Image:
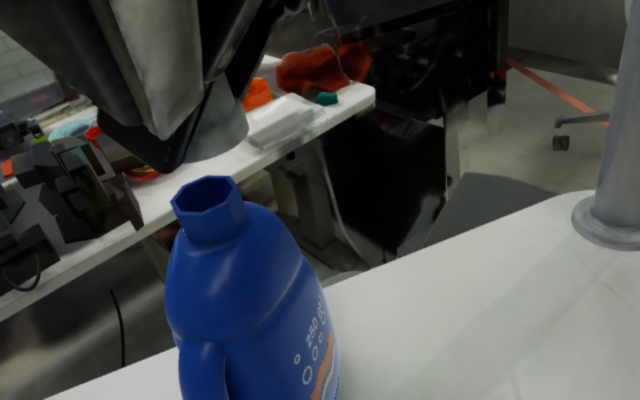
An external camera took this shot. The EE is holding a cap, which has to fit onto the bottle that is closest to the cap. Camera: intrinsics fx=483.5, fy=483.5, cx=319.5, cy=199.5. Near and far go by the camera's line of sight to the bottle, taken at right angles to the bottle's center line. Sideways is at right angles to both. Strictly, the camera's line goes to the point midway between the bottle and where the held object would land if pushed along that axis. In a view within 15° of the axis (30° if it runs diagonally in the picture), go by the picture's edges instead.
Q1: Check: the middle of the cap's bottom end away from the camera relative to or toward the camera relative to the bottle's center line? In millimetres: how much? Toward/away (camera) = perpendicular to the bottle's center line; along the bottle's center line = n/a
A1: 0.0 mm
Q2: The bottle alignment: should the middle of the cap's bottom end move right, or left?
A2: Left
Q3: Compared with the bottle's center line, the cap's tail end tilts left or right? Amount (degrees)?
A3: Left, 0.1 degrees
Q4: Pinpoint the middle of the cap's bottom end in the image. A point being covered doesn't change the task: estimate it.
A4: (203,139)
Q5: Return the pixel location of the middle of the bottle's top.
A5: (203,194)
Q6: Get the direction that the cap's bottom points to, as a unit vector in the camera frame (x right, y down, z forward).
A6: [0.18, 0.79, 0.59]
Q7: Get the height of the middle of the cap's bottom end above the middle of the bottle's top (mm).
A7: 16.1 mm
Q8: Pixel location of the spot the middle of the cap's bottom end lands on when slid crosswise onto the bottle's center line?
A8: (184,146)
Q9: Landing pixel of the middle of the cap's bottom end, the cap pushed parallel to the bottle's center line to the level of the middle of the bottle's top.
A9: (221,187)
